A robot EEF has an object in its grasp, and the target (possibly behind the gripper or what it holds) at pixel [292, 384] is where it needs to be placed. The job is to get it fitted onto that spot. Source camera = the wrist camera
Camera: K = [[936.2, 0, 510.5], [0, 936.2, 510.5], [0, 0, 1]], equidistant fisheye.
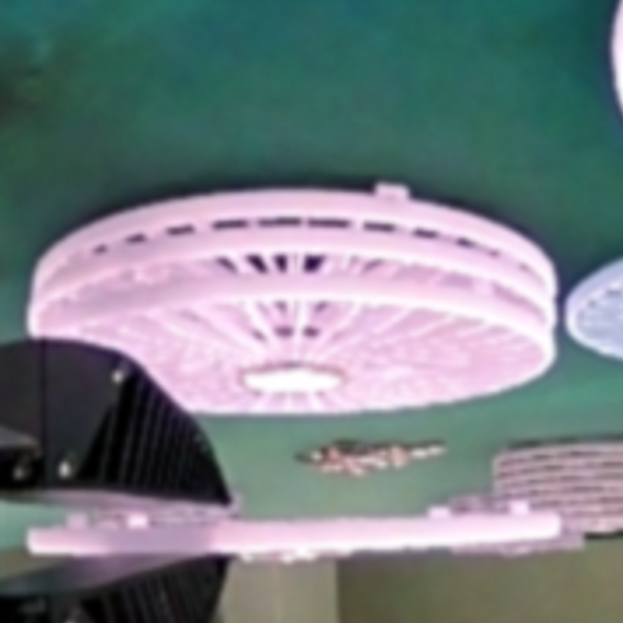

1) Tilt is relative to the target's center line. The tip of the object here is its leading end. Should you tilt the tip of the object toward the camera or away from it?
away

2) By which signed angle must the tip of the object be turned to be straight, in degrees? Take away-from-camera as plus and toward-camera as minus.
+3.4°
